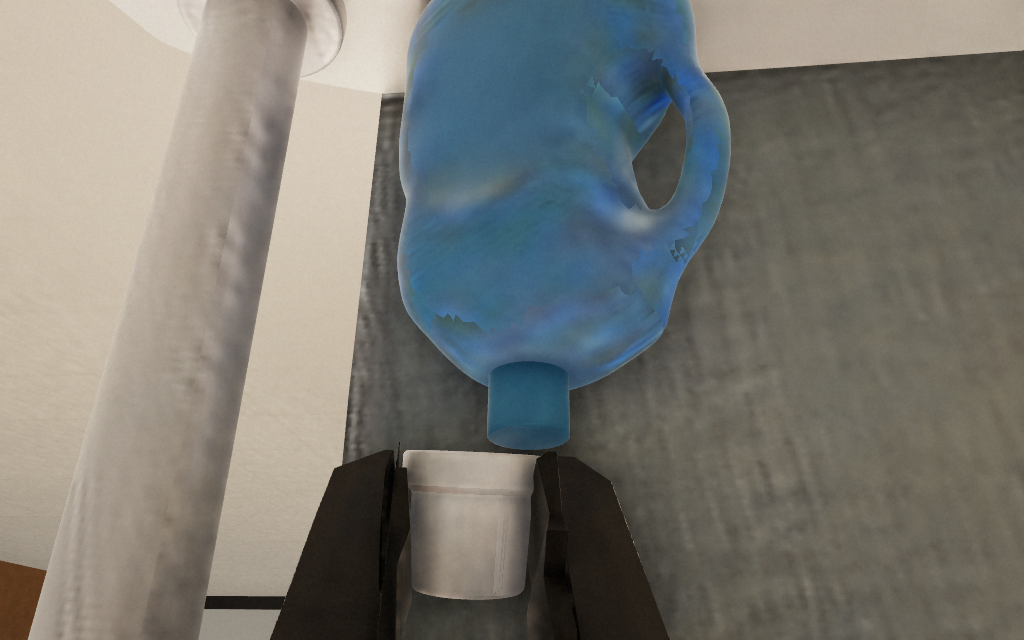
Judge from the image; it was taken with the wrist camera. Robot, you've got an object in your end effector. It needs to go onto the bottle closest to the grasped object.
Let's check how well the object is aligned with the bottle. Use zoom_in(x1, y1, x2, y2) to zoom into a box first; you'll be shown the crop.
zoom_in(320, 340, 620, 640)
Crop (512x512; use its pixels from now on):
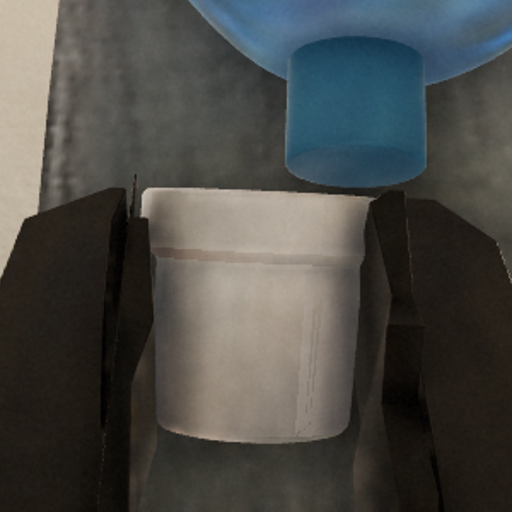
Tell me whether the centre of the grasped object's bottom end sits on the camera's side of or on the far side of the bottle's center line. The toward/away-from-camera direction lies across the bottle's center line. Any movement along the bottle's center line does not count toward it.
camera's side
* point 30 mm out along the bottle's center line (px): (353,463)
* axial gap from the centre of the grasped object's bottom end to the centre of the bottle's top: 3.7 mm
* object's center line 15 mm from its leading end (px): (256,340)
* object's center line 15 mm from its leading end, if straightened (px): (257,338)
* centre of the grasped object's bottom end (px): (263,193)
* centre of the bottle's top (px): (355,167)
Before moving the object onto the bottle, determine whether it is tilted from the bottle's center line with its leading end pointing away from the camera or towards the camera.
towards
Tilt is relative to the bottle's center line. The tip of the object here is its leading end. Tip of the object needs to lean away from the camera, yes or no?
Yes
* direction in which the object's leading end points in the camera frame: [0.04, -0.98, 0.20]
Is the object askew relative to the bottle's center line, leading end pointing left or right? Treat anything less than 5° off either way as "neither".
neither
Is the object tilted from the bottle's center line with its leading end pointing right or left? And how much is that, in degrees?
1° right
